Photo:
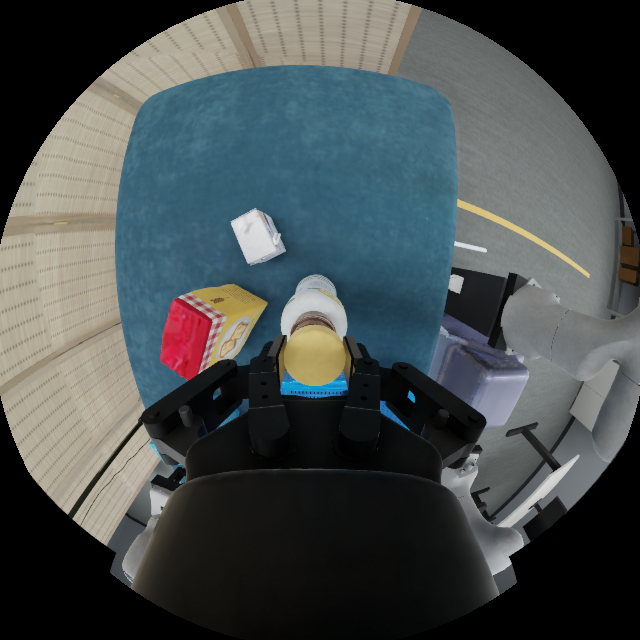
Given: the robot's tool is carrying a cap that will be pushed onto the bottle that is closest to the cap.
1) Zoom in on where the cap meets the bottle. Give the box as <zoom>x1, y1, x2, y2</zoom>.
<zoom>260, 300, 380, 420</zoom>
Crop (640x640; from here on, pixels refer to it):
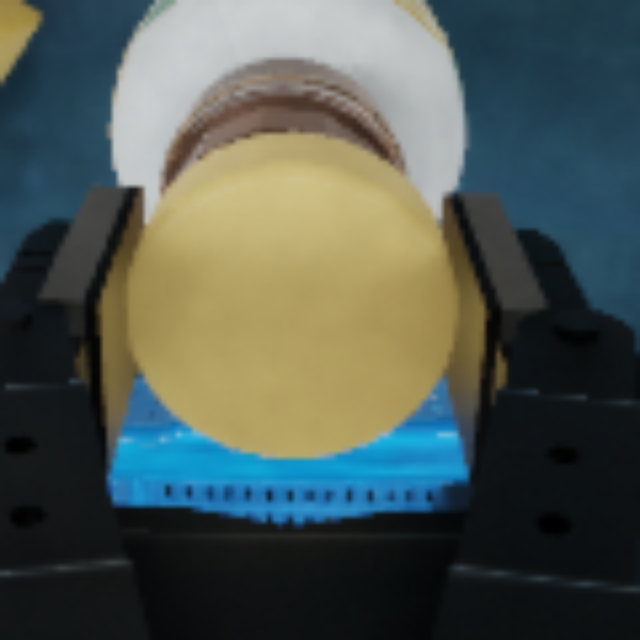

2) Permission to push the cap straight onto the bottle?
No. Move the cap 1.7 mm to the left and 3.1 mm away from the viewer. Then guide it straight on.
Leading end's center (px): (292, 276)
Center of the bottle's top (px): (282, 240)
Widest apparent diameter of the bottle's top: 236 px
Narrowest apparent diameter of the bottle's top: 215 px
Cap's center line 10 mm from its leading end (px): (291, 311)
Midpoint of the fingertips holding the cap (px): (291, 274)
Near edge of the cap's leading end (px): (299, 128)
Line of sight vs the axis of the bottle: 23°
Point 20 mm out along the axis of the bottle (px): (278, 301)
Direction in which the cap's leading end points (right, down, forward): [0.00, -0.30, 0.96]
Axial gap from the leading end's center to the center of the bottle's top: 18.8 mm
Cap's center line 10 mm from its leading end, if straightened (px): (291, 311)
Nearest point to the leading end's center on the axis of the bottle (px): (278, 297)
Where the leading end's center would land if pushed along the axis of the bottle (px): (294, 221)
